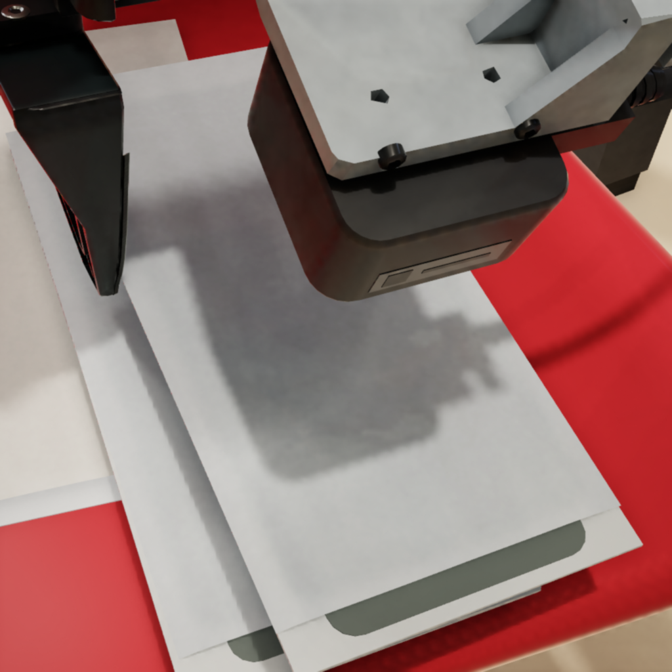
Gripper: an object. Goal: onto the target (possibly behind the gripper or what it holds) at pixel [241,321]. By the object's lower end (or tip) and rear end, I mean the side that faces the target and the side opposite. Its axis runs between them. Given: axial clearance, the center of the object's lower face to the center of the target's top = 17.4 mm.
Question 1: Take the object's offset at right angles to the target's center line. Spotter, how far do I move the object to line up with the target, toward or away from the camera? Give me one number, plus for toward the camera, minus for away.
-3.9 mm
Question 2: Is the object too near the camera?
Yes
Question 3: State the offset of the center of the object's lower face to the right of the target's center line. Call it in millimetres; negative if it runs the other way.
16.7
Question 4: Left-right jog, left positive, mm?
16.7 mm
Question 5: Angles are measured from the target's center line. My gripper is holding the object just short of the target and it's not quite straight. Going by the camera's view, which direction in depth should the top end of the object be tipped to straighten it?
Toward the camera
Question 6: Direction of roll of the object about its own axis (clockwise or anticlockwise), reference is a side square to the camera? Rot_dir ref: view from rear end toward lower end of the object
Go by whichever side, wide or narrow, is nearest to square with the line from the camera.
anticlockwise
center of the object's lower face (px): [309, 294]
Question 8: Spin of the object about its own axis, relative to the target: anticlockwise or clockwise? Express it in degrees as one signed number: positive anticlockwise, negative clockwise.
3
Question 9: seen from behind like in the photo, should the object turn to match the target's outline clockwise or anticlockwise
clockwise
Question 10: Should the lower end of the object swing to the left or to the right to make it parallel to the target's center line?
right
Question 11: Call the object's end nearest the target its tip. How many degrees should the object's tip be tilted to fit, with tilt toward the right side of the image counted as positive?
4°
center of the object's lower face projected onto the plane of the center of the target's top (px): [306, 335]
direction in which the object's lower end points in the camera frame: [-0.14, 0.60, 0.79]
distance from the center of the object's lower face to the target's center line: 17.2 mm
